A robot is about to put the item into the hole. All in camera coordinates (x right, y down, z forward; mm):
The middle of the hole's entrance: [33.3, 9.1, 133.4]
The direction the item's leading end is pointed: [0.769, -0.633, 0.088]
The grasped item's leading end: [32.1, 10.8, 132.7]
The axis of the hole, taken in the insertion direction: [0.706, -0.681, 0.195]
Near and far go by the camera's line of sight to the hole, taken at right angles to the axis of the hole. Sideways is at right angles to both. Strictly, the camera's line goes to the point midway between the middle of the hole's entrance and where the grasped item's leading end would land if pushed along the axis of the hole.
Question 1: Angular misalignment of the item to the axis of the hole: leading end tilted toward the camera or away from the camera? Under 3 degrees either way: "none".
toward
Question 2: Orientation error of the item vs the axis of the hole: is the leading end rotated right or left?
right
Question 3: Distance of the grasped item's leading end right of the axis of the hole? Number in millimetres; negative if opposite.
0.4
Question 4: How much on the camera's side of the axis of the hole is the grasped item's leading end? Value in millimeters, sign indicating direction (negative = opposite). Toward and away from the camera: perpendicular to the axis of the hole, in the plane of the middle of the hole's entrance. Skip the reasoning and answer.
0.2
